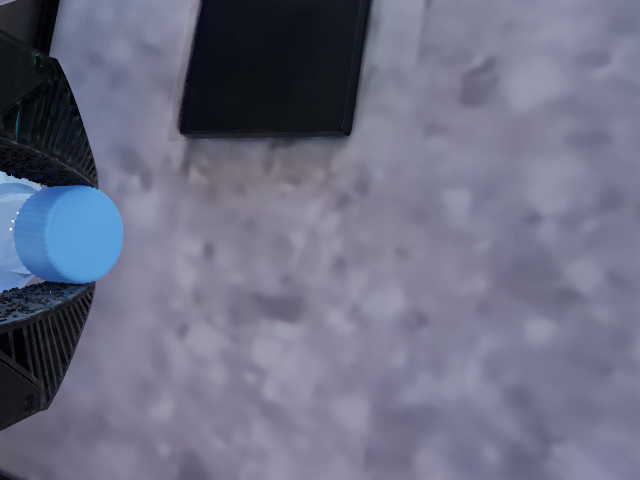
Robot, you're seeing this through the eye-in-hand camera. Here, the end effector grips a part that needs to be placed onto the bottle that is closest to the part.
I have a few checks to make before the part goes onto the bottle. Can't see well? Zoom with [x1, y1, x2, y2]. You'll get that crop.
[0, 150, 170, 320]
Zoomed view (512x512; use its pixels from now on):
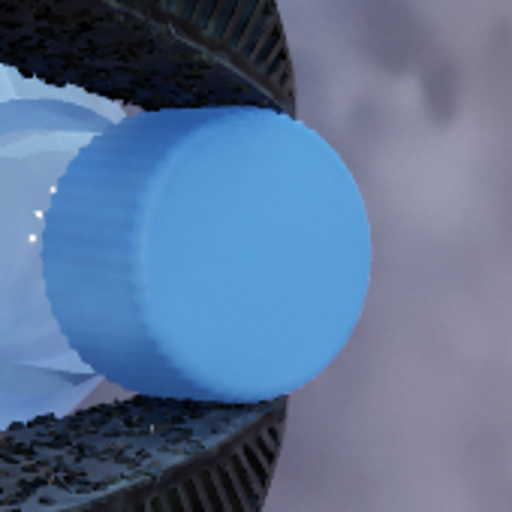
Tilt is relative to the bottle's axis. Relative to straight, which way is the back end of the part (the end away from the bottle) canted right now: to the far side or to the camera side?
Far side
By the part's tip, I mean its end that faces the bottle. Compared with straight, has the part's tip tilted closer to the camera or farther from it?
Closer to the camera.
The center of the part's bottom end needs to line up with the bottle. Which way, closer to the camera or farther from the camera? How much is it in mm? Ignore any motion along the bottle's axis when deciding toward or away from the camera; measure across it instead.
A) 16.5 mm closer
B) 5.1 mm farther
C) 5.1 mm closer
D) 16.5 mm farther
C
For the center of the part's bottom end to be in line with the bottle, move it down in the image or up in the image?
Down
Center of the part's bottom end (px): [172, 253]
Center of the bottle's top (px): [98, 253]
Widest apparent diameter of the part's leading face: 287 px
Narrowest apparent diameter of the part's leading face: 246 px
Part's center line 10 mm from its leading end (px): [238, 254]
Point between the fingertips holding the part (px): [238, 255]
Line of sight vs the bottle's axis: 33.0°
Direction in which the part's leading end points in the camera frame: [-0.88, -0.02, 0.47]
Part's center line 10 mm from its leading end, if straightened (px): [233, 260]
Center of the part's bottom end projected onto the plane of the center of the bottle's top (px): [143, 250]
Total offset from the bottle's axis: 5.2 mm
